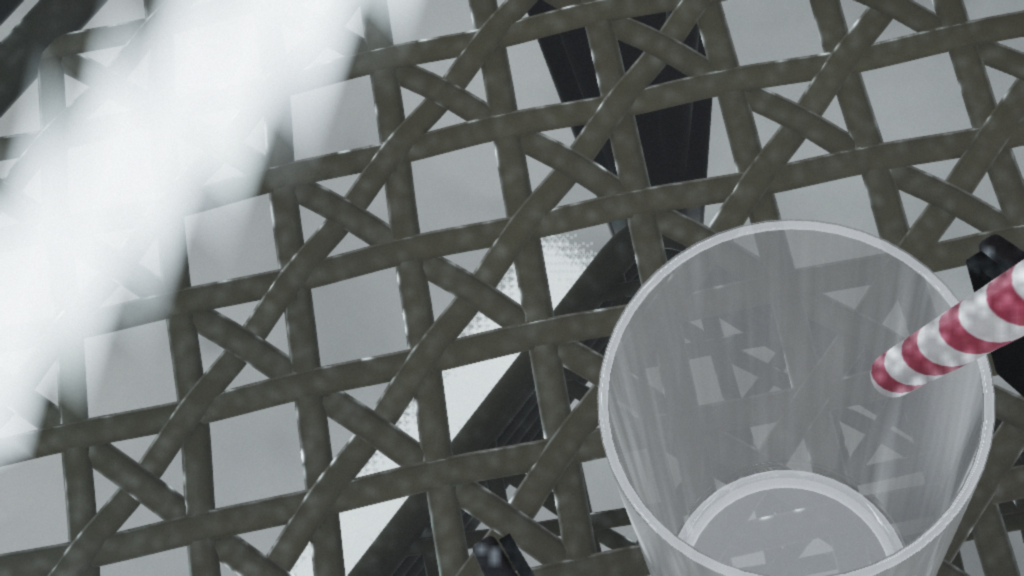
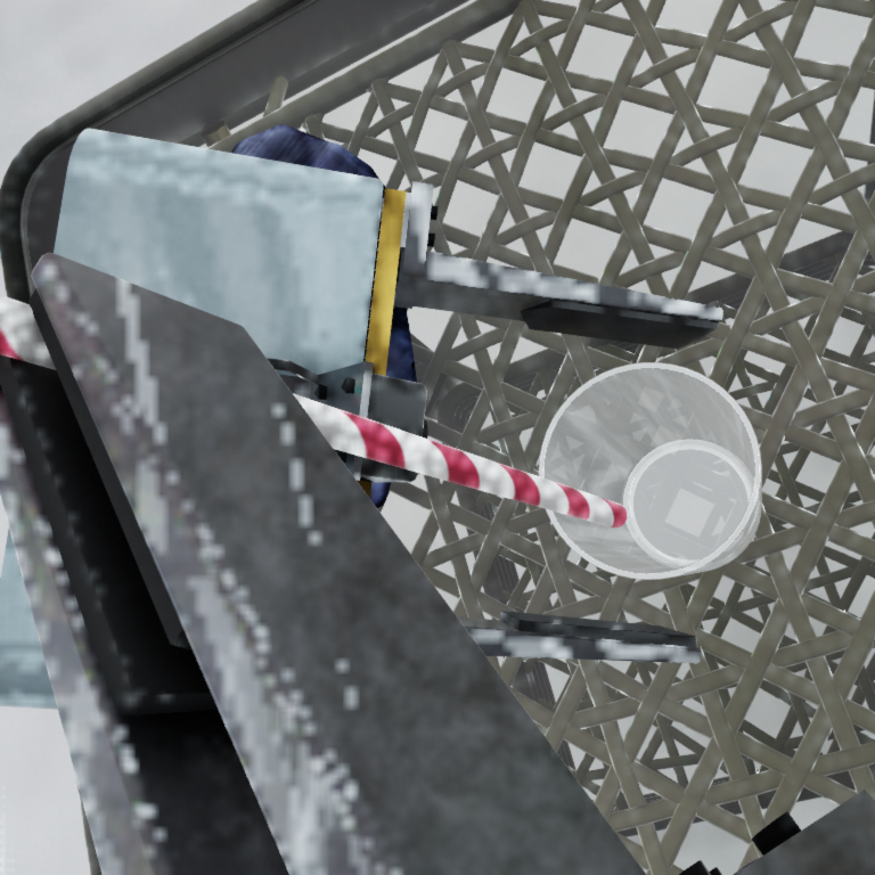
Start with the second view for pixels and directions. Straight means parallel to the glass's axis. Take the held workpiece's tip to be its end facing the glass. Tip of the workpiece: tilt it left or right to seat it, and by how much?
Left by 15°
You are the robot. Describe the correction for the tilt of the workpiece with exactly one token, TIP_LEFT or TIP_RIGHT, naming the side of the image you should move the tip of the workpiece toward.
TIP_LEFT
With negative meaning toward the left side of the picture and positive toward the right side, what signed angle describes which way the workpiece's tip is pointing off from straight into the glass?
+15°
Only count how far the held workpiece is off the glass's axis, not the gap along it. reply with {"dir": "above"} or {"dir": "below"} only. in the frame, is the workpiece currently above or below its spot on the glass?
{"dir": "below"}
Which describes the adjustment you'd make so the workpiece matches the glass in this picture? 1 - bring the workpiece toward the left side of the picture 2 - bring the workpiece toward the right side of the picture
2
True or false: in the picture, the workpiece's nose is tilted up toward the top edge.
False
